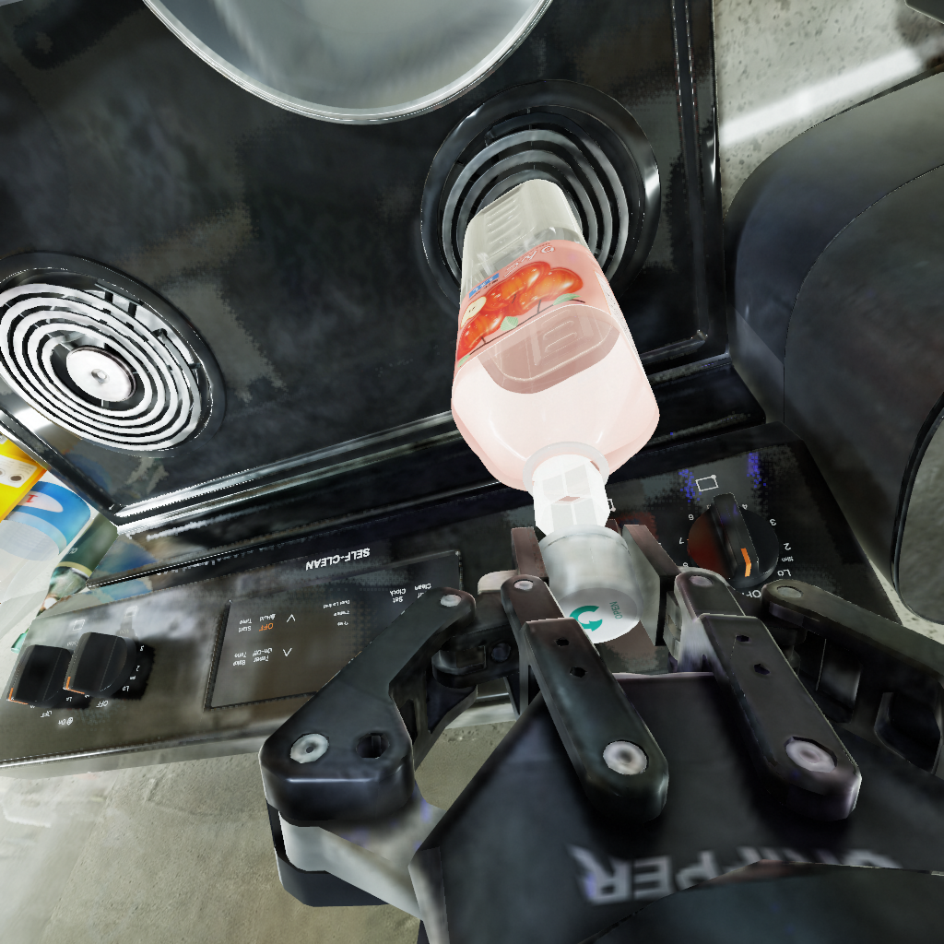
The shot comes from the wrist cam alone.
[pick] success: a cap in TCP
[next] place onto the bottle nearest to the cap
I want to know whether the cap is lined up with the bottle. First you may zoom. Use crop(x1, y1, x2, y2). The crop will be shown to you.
crop(430, 430, 660, 660)
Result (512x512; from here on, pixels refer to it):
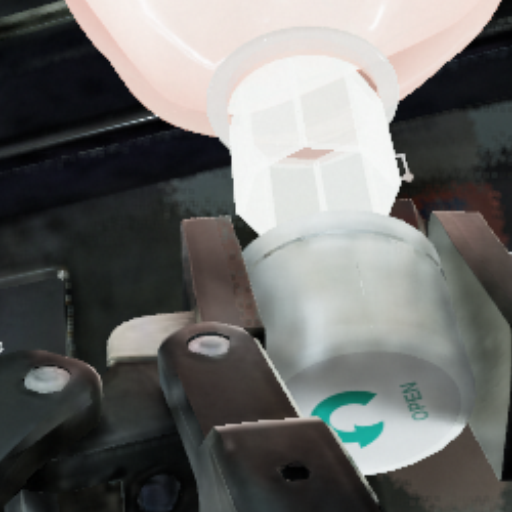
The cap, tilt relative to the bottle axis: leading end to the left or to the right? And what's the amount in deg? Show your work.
Leading end at [333, 282]
20 mm back along its center line: [358, 395]
If it were straight, that would be at [353, 401]
The difference has a component of 6.8 px to the right
At about 7.56 px/mm, that's 6.8 / 7.56 = 0.9 mm
Its tail end leans asin(0.9 / 20) = 3° that way, so its leading end points to the left
=> 3° left
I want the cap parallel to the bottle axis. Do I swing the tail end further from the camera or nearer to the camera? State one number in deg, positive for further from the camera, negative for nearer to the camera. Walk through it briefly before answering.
Leading end at [333, 282]
20 mm back along its center line: [358, 395]
If it were straight, that would be at [353, 401]
The difference has a component of 5.1 px nearer to the camera
At about 4.06 px/mm, that's 5.1 / 4.06 = 1.3 mm
Its tail end leans asin(1.3 / 20) = 4° that way, so its leading end points further from the camera
=> 4
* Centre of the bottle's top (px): [316, 198]
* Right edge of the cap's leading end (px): [441, 264]
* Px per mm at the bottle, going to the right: 6.4
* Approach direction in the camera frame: [0.02, -0.68, 0.74]
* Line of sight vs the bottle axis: 49°
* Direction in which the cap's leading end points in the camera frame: [-0.01, -0.62, 0.78]
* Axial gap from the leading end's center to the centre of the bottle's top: 17.0 mm
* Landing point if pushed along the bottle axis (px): [318, 197]
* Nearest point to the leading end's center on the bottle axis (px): [330, 284]
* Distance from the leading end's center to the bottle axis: 0.5 mm
